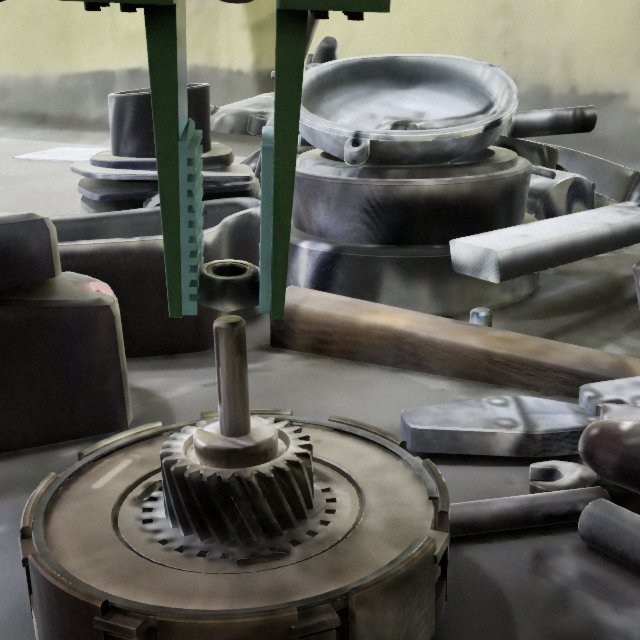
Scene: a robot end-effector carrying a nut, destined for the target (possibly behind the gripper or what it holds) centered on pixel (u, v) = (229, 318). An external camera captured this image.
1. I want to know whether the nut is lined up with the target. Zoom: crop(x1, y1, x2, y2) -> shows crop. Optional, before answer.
crop(170, 260, 270, 360)
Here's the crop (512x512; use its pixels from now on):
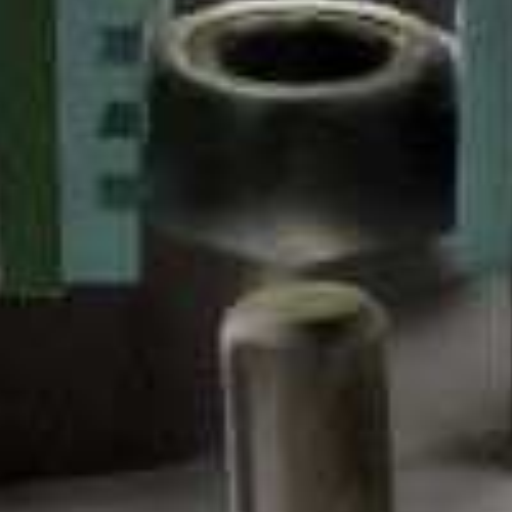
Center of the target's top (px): (303, 301)
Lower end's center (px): (300, 194)
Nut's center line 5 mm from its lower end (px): (300, 108)
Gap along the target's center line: 6.9 mm
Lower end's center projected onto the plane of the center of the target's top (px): (307, 317)
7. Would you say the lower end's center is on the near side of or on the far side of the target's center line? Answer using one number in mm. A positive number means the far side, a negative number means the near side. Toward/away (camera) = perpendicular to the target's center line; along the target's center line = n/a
-2.9
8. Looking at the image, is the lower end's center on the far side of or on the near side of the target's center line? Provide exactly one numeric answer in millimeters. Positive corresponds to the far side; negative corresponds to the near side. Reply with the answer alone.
-2.9
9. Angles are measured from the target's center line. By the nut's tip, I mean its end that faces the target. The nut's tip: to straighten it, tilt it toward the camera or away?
Toward, by 7°.
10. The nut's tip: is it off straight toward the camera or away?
Away, by 7°.
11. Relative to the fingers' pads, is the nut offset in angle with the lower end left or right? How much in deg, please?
0°
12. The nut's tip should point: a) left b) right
b
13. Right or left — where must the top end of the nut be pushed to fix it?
It must be pushed to the left.
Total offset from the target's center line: 2.9 mm
